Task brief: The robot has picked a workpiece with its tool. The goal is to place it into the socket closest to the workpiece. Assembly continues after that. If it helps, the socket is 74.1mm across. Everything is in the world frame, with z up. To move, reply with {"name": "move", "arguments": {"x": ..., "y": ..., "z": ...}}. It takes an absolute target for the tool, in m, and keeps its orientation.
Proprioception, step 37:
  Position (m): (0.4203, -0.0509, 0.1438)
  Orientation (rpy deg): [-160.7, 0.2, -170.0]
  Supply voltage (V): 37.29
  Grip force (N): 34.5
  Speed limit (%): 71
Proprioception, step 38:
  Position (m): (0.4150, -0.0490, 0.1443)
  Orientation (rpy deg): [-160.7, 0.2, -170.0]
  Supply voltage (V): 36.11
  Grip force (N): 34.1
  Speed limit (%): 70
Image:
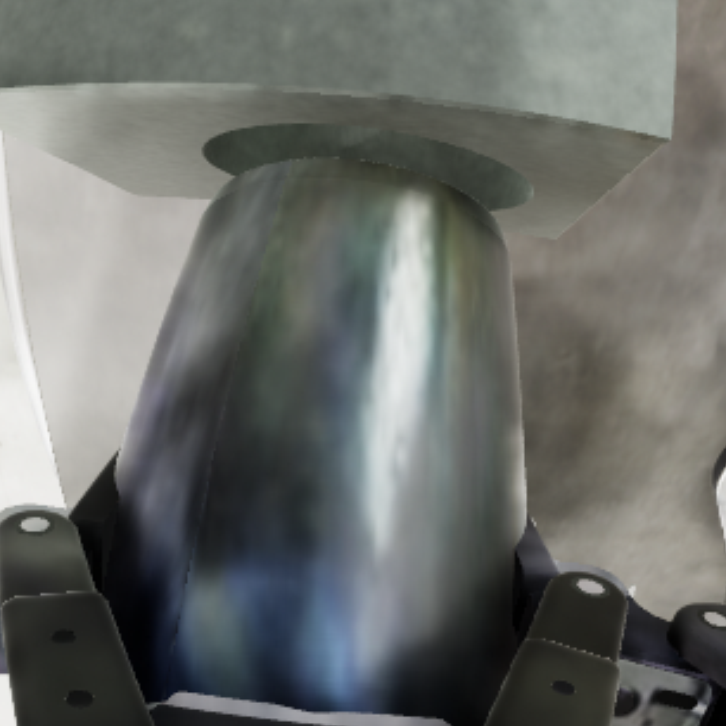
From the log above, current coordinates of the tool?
(0.4150, -0.0490, 0.1443)
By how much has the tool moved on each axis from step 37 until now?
(-0.0053, 0.0019, 0.0005)
